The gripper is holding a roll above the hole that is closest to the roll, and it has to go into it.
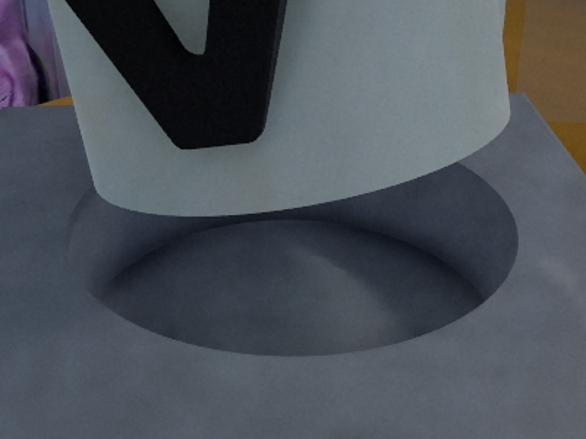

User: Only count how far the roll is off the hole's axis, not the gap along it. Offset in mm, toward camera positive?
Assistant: -11.7 mm
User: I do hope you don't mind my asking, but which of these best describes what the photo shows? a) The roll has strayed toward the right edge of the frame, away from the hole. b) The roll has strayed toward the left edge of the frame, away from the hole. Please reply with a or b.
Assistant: a
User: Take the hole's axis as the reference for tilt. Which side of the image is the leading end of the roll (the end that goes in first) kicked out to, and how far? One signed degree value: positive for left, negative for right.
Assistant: -10°
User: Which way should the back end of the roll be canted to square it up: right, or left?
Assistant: It should be canted right.
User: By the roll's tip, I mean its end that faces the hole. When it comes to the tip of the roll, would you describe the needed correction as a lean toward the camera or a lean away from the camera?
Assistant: Away
